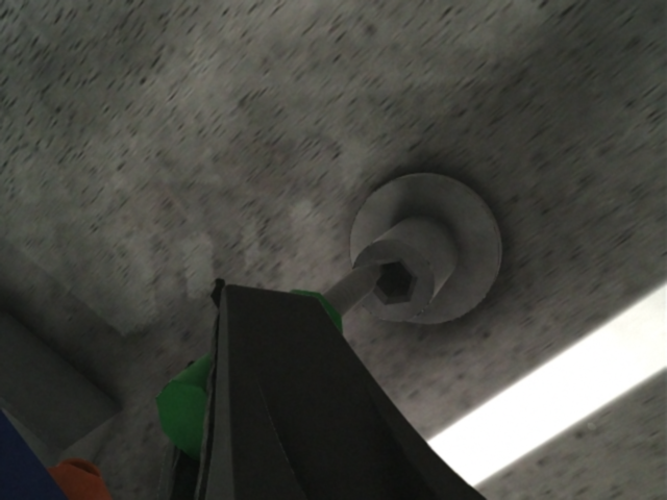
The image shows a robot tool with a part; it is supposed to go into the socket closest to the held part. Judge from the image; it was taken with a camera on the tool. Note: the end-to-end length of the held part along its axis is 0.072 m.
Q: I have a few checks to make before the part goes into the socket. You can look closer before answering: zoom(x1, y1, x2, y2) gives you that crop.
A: zoom(280, 190, 440, 350)
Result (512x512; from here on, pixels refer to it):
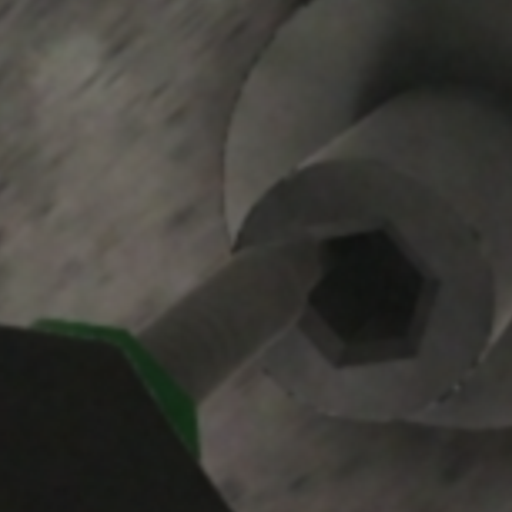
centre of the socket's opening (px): (359, 292)
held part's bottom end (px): (304, 255)
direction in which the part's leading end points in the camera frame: [0.48, -0.35, 0.80]
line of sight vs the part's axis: 35 degrees
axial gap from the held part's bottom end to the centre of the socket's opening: 4.2 mm
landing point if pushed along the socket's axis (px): (318, 242)
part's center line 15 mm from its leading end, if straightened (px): (245, 305)
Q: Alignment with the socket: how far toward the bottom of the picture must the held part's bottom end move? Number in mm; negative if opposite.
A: 3.9
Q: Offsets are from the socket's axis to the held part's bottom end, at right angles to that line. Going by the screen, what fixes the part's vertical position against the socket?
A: Bring it lower
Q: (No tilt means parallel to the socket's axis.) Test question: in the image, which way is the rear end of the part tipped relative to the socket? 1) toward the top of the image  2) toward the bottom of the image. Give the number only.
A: 2
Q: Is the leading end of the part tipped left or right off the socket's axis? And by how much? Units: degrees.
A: 9 degrees right
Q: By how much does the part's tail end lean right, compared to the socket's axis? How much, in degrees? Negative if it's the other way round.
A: -9
